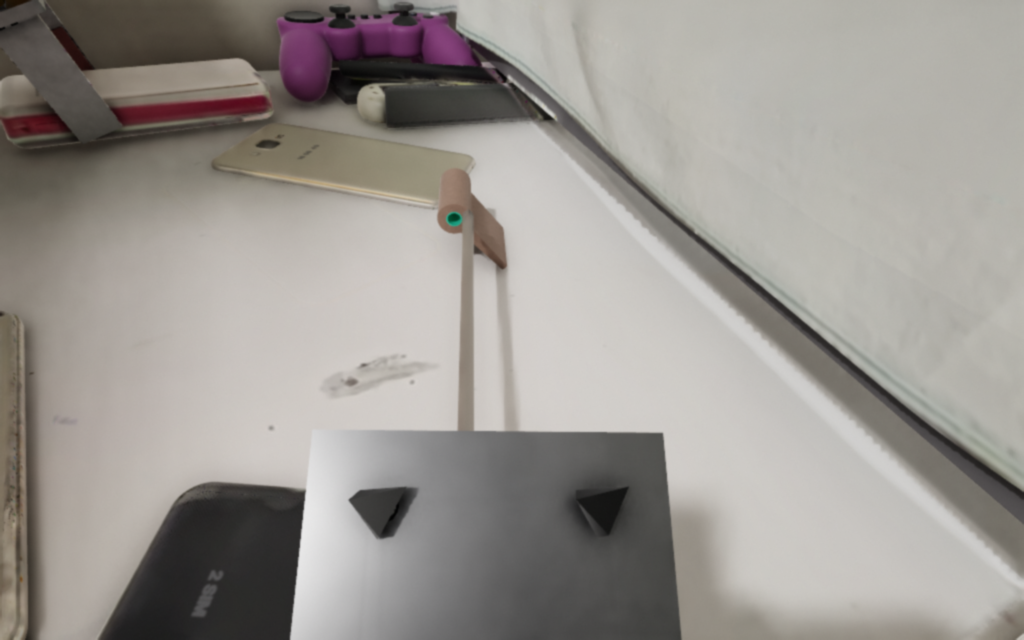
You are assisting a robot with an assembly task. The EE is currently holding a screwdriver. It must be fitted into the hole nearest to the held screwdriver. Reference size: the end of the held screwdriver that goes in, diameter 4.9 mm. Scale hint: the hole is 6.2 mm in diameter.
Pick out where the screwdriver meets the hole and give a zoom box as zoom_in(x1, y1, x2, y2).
zoom_in(430, 150, 530, 250)
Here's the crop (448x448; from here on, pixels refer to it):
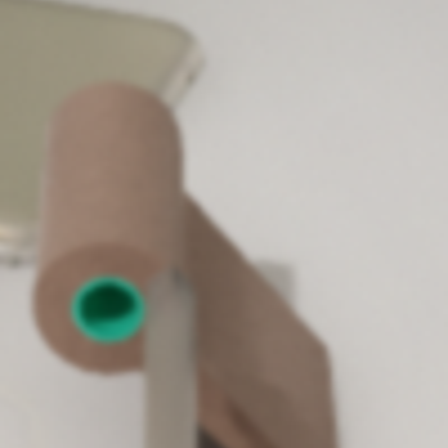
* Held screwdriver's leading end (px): (171, 266)
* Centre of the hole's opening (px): (108, 309)
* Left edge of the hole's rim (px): (78, 308)
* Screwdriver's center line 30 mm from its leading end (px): (169, 420)
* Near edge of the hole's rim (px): (108, 283)
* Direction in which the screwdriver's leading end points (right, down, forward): [-0.05, -0.63, 0.77]
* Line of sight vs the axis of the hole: 29 deg
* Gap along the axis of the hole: 1.5 mm
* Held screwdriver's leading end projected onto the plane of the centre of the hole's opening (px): (171, 260)
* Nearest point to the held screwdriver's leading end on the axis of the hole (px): (108, 316)
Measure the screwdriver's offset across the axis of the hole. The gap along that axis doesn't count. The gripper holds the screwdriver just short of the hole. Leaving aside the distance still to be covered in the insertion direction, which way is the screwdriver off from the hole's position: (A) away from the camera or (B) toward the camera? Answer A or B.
B
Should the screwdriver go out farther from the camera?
Yes
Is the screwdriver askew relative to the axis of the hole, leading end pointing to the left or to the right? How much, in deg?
0 deg
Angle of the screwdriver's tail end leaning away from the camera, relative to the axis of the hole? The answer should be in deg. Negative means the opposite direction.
0
